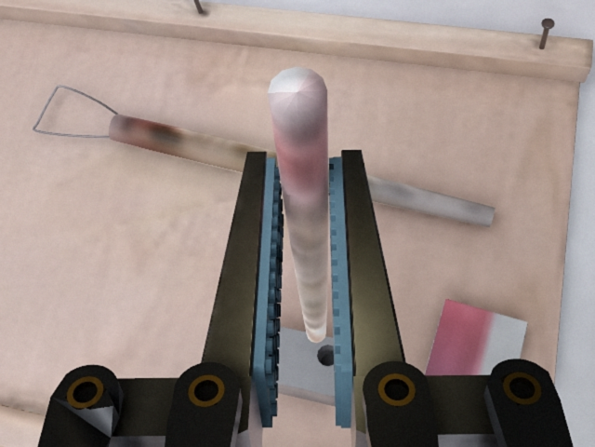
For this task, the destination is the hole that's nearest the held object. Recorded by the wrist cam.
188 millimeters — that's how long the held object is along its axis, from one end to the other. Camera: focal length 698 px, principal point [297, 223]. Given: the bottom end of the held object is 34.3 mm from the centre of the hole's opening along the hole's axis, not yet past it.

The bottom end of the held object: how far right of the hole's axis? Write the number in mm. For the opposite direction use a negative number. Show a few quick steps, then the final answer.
Bottom at [316, 333], hole at [327, 355]
Gap along the axis ≈ 34.3 mm
Pushed straight in, it lands at [322, 351]
Its miss has a component of 5.0 px left
Scale that way ≈ 2.09 px/mm
Offset = 5.0 / 2.09 = 2.4 mm
Final answer: -2.4
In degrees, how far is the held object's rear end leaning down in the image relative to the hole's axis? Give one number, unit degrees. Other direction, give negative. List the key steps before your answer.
Bottom at [316, 333]
50 mm back along its center line: [313, 300]
If it were straight, that would be at [303, 298]
The difference has a component of 1.9 px down in the image
At about 2.61 px/mm, that's 1.9 / 2.61 = 0.7 mm
Its rear end leans asin(0.7 / 50) = 1° that way, so its bottom points up in the image
Final answer: +1
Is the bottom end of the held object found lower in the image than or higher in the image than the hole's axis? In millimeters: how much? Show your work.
Bottom at [316, 333], hole at [327, 355]
Gap along the axis ≈ 34.3 mm
Pushed straight in, it lands at [322, 351]
Its miss has a component of 4.4 px up in the image
Scale that way ≈ 2.08 px/mm
Offset = 4.4 / 2.08 = 2.1 mm
Final answer: 2.1 mm higher
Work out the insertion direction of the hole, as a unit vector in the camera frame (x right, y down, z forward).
[0.12, 0.39, 0.91]
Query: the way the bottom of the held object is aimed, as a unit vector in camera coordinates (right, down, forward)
[0.04, 0.38, 0.92]
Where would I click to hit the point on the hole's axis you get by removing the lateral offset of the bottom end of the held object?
[321, 337]
